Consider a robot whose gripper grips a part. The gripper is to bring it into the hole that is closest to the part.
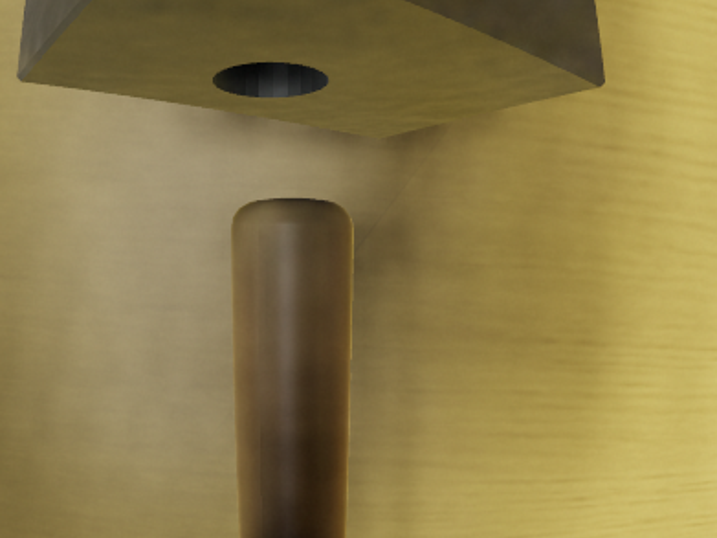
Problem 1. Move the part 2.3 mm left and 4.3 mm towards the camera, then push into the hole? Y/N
No. That move goes the wrong way. Shift the part 2.3 mm left and 4.3 mm away from the camera. Then slide it straight in.
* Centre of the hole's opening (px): (270, 81)
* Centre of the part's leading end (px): (292, 202)
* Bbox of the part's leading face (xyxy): [233, 194, 351, 209]
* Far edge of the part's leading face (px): (291, 209)
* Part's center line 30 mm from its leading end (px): (291, 497)
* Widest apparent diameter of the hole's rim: 116 px
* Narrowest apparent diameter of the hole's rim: 36 px
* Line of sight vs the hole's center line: 72 degrees
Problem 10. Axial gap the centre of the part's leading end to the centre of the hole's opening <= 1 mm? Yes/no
No
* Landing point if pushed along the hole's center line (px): (291, 68)
